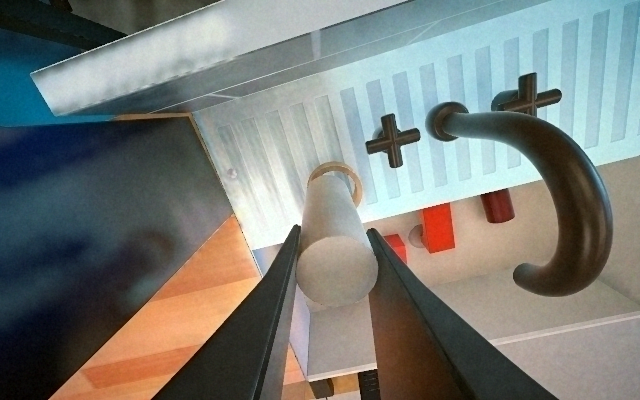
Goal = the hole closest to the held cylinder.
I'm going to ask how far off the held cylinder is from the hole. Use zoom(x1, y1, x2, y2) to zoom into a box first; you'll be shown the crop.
zoom(200, 120, 400, 320)
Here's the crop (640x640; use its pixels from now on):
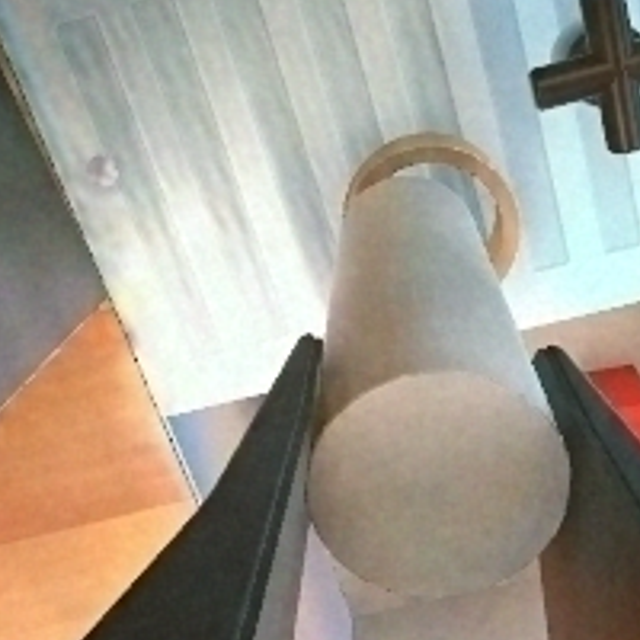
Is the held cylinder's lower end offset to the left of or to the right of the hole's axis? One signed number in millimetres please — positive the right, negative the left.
-5.3
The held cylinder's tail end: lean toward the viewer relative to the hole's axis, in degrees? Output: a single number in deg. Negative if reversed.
0.7
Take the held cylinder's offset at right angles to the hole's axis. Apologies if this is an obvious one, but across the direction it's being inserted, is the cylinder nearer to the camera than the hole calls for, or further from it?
nearer
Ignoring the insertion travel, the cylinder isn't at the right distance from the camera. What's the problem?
It's too close to the camera.
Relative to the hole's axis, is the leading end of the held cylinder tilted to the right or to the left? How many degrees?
Left, 0.9°
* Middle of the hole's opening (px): (431, 234)
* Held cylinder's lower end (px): (407, 242)
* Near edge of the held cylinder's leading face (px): (399, 175)
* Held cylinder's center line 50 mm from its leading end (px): (419, 342)
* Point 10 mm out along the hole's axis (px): (433, 248)
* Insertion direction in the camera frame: [0.00, -0.34, 0.94]
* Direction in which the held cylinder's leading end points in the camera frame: [-0.01, -0.32, 0.95]
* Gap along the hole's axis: 10.5 mm
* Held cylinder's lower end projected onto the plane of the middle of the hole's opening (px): (406, 227)
